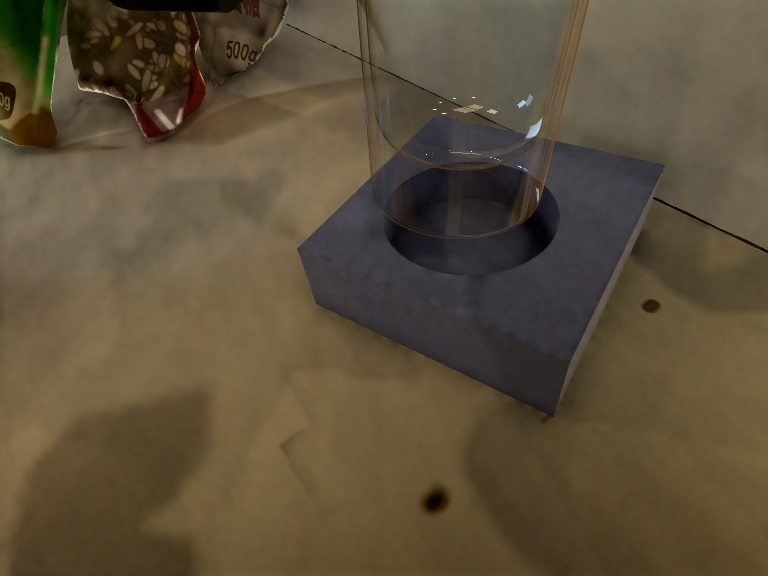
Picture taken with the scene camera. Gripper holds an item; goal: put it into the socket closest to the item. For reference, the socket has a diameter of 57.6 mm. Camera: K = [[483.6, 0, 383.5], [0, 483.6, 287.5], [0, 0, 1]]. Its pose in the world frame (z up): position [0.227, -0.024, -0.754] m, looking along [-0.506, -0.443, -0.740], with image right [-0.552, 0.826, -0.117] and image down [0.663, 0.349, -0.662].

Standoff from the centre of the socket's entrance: 5.5 mm

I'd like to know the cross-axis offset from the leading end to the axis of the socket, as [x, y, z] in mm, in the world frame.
[1.3, 5.7, 0.0]

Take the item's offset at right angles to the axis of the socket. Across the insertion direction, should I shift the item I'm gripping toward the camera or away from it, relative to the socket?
I should shift it toward the camera.

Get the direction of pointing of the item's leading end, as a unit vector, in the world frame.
[0.12, -0.02, -0.99]
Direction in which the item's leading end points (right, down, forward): [0.03, 0.73, 0.68]

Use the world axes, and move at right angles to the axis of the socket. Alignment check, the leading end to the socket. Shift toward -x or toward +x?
+x
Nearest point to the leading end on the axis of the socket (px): (468, 198)
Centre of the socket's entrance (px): (468, 211)
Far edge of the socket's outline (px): (467, 161)
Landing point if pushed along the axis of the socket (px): (454, 204)
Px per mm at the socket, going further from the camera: 1.9

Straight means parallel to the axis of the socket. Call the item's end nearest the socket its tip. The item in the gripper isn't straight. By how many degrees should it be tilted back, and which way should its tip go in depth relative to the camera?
6°, tip away from the camera

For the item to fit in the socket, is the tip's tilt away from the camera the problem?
No

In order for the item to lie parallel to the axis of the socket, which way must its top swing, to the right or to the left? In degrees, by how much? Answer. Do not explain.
4 degrees left

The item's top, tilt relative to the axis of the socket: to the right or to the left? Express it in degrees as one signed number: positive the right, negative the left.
4
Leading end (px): (454, 191)
